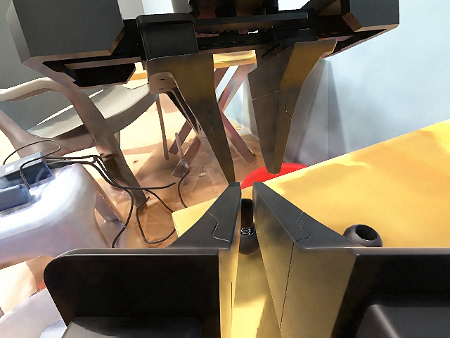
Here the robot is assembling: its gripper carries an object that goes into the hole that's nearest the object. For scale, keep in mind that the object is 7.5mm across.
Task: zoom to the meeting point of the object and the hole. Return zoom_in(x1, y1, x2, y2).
zoom_in(210, 160, 310, 260)
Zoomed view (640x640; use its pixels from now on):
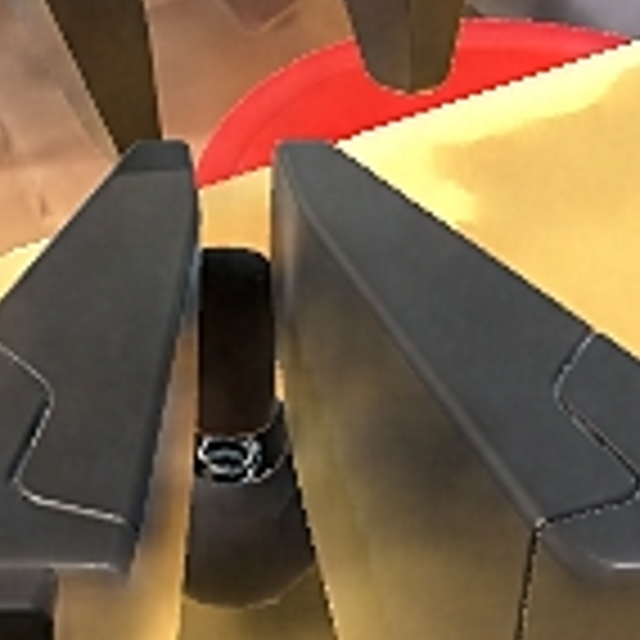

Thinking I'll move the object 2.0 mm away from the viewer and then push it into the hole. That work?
Not yet. Swing the object's top 22° toward the viewer, pivoting on its bottom. Then make that move, and slide it straight in.
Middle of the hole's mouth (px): (229, 435)
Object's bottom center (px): (226, 416)
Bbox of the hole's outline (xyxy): [173, 392, 285, 481]
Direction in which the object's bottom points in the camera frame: [0.01, 0.98, 0.21]
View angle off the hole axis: 41°
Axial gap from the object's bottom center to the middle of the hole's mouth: 4.5 mm
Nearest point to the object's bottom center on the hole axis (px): (229, 397)
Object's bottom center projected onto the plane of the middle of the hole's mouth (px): (227, 455)
